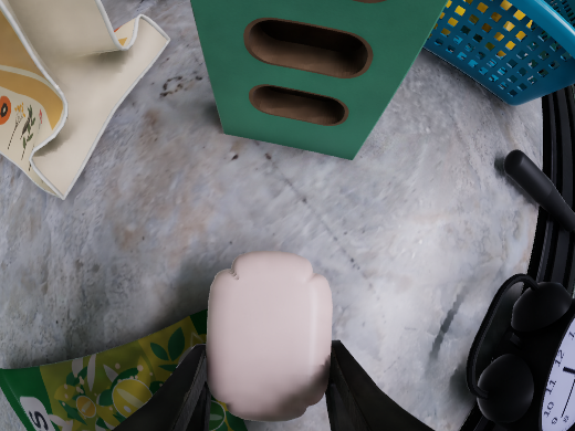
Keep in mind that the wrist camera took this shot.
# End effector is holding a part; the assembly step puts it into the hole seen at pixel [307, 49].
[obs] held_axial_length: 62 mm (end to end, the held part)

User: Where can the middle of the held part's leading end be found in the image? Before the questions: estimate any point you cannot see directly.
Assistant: [272, 251]

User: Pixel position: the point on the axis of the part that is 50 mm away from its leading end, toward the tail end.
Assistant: [266, 390]

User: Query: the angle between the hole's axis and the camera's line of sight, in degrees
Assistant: 43 degrees

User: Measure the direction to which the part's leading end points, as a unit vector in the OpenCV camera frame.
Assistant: [0.04, -0.94, 0.35]

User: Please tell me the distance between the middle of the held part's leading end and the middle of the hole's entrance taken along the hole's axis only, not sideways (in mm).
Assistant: 65 mm

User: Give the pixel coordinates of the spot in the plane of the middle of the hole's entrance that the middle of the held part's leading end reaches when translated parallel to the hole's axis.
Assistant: [305, 98]

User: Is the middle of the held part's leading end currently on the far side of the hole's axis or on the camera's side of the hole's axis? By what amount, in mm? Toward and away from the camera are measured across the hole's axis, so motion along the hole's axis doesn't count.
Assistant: far side, 29 mm

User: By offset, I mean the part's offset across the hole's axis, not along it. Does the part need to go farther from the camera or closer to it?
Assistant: Closer to the camera, by 29 mm.

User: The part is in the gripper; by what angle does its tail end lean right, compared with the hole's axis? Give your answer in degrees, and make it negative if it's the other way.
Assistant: 10
